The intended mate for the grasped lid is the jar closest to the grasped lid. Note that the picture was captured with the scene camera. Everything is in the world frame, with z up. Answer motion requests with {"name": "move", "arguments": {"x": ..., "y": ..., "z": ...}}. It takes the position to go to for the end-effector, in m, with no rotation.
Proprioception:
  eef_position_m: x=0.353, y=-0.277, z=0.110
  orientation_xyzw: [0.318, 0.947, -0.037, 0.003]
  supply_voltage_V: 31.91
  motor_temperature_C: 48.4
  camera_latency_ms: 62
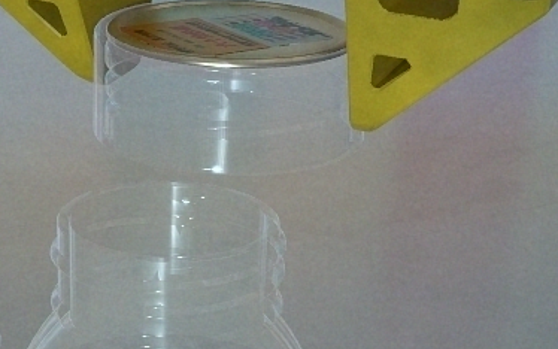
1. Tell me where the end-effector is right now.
x=0.353, y=-0.277, z=0.110
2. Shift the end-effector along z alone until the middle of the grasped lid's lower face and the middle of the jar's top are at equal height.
{"name": "move", "arguments": {"x": 0.353, "y": -0.277, "z": 0.096}}
